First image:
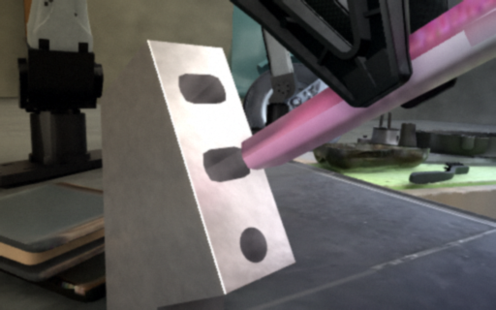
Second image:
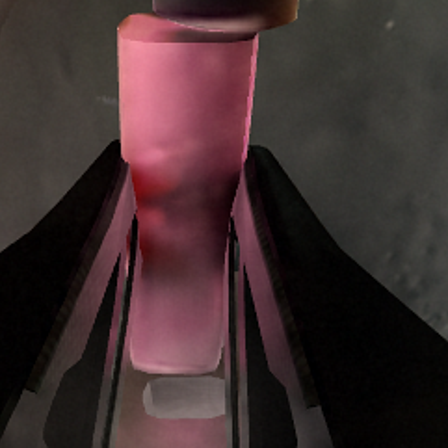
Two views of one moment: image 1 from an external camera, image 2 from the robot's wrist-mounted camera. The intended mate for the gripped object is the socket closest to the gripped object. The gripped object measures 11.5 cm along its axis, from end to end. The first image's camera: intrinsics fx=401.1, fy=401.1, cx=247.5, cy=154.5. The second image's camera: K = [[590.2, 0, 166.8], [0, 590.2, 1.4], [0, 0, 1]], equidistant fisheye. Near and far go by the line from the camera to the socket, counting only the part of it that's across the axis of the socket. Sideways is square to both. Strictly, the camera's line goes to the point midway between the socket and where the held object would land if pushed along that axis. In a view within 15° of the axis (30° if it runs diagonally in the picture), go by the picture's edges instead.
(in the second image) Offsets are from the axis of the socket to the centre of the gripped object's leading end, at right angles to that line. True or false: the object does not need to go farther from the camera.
True
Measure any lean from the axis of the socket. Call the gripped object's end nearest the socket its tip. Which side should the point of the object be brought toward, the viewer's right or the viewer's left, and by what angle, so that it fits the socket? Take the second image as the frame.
The viewer's right, 4°
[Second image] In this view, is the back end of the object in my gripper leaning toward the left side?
No
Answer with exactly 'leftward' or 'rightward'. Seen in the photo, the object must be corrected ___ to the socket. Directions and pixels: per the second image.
rightward
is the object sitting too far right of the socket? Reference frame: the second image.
no
